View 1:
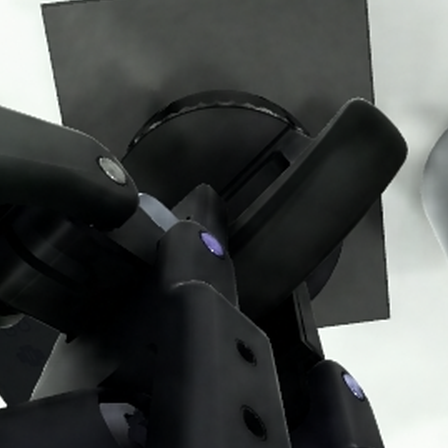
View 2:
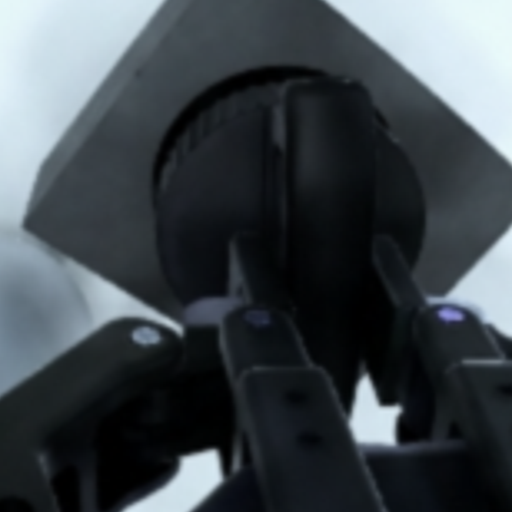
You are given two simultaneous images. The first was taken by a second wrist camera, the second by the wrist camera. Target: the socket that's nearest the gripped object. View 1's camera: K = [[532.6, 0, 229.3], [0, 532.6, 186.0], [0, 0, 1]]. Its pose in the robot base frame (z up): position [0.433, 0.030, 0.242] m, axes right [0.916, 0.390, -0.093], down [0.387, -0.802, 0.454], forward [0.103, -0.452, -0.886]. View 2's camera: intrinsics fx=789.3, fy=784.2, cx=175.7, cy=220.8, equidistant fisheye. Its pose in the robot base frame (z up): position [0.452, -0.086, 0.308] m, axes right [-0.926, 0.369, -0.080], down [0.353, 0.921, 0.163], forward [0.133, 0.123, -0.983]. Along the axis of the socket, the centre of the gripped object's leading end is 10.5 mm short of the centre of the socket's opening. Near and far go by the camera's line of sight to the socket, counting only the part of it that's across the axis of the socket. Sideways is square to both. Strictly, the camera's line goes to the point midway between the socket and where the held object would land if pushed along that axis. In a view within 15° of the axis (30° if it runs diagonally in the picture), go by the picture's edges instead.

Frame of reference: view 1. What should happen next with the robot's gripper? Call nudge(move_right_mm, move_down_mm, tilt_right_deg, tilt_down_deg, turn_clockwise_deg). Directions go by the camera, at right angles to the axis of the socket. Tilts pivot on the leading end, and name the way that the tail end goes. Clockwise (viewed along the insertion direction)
nudge(0.1, -0.8, 0, -3, 0)
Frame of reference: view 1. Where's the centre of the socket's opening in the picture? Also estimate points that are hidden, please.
(223, 197)
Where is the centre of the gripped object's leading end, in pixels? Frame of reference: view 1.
(223, 206)
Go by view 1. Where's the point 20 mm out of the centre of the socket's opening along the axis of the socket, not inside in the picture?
(224, 211)
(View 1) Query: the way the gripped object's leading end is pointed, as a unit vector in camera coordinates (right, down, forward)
[-0.03, -0.23, 0.97]
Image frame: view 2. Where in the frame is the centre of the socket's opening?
(278, 187)
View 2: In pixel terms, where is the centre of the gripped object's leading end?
(282, 200)
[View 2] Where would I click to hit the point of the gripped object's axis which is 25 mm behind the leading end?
(295, 240)
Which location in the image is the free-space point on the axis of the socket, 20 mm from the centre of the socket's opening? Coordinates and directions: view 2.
(289, 217)
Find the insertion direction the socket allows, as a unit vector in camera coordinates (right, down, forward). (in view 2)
[-0.04, -0.44, 0.90]
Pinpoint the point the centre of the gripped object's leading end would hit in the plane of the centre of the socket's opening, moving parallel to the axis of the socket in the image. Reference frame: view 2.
(276, 185)
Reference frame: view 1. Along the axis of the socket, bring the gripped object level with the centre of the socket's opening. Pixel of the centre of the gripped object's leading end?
(222, 200)
